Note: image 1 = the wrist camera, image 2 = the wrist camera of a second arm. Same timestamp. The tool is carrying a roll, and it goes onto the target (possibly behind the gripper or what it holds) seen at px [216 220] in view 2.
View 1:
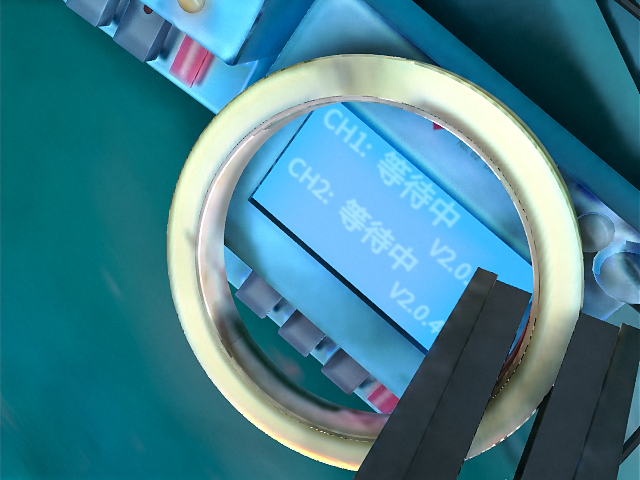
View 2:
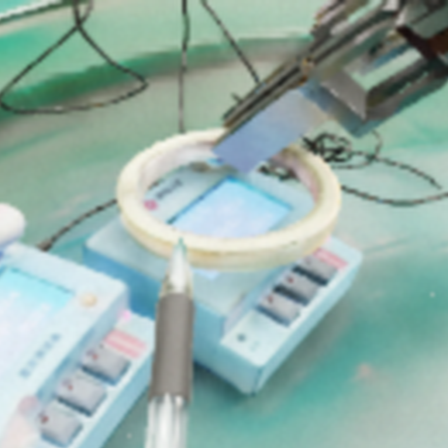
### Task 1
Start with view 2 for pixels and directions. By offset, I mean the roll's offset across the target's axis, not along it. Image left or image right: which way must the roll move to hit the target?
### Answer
Image left
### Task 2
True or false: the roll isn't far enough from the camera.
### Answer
True
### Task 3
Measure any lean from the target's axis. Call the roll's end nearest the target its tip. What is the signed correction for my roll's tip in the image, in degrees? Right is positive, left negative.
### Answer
-7°
